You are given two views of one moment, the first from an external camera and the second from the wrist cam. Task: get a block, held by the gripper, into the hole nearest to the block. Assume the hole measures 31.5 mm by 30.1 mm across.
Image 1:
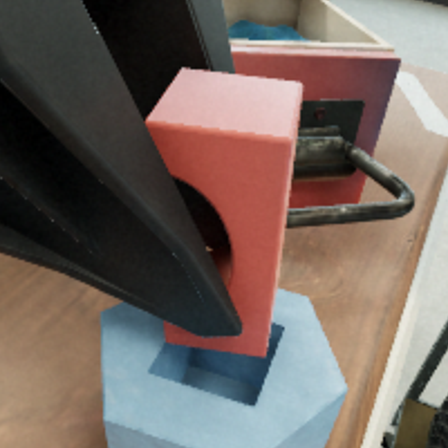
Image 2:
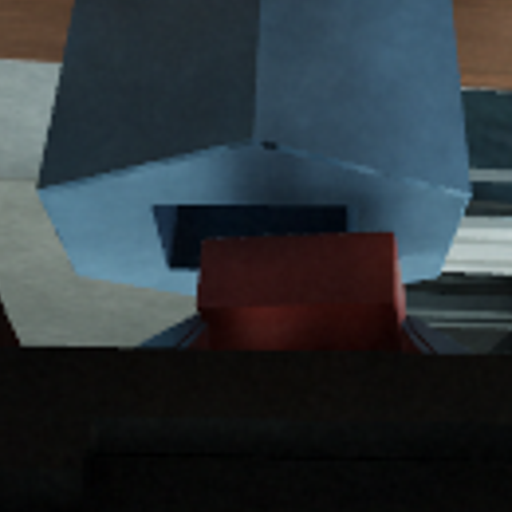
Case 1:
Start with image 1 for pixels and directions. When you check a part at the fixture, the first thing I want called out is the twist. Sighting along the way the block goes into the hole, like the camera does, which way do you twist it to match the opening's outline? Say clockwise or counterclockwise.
clockwise
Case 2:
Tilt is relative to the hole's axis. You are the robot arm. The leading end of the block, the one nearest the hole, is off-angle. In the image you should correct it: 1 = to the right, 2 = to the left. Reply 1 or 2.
2
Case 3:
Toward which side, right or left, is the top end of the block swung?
left
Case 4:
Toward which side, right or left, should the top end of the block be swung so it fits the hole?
right
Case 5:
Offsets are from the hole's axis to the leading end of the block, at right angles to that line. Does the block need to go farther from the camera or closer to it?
Closer to the camera, by 8.6 mm.
